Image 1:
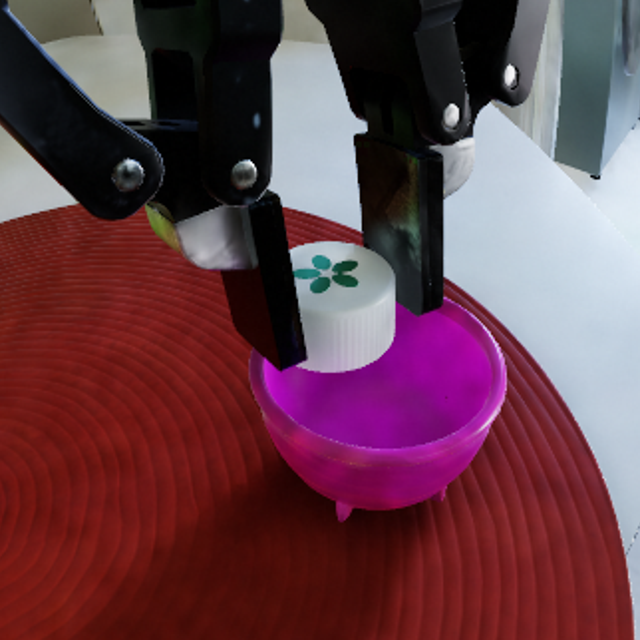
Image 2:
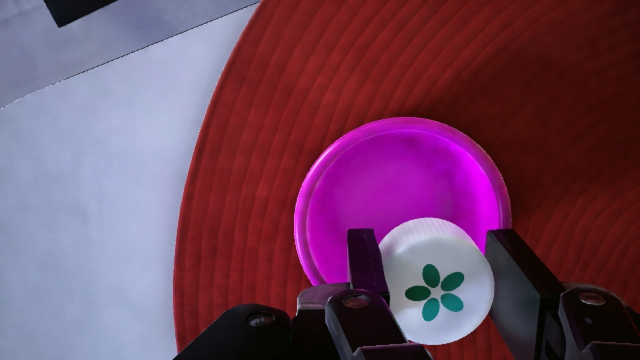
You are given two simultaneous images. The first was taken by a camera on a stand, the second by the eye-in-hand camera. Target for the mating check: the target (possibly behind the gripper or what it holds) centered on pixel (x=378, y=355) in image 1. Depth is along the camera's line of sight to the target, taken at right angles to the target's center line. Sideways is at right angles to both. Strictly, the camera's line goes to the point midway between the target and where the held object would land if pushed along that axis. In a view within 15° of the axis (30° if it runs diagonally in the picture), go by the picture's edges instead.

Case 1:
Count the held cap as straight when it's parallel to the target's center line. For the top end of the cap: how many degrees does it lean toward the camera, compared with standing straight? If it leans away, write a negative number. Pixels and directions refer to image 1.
-1.6°

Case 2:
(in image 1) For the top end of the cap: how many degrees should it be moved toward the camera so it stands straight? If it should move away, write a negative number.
+1.6°

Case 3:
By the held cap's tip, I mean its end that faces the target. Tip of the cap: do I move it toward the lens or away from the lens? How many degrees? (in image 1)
Away from the lens, 1.6°

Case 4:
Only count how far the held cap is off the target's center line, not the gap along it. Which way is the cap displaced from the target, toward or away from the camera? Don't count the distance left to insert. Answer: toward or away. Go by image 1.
away

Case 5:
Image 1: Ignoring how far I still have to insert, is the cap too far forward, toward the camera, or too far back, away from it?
It's too far back.

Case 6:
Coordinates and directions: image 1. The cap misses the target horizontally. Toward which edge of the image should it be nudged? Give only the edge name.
right

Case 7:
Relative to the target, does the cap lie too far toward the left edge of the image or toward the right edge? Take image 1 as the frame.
It lies too far toward the left edge.
